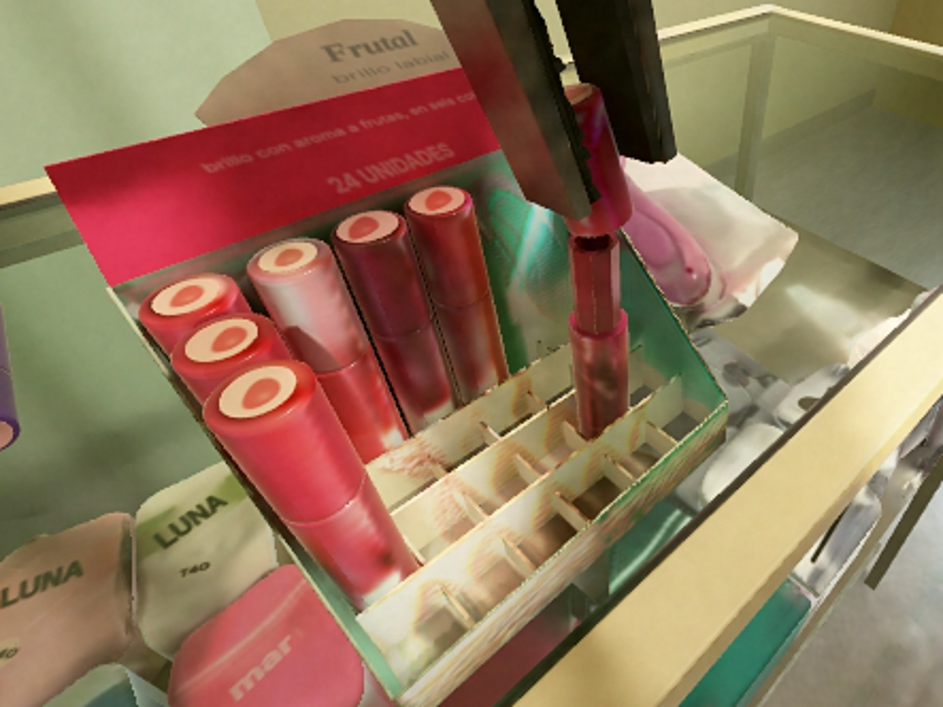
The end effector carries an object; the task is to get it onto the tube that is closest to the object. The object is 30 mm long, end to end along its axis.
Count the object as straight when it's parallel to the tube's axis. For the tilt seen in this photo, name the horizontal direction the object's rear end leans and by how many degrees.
Left, 14°

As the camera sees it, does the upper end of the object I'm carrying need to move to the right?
Yes

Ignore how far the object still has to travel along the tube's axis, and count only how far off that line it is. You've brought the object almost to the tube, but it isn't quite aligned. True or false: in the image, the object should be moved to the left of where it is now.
True

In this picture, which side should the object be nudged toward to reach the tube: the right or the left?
It should be nudged toward the left.

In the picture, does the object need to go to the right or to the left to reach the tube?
It needs to go to the left.
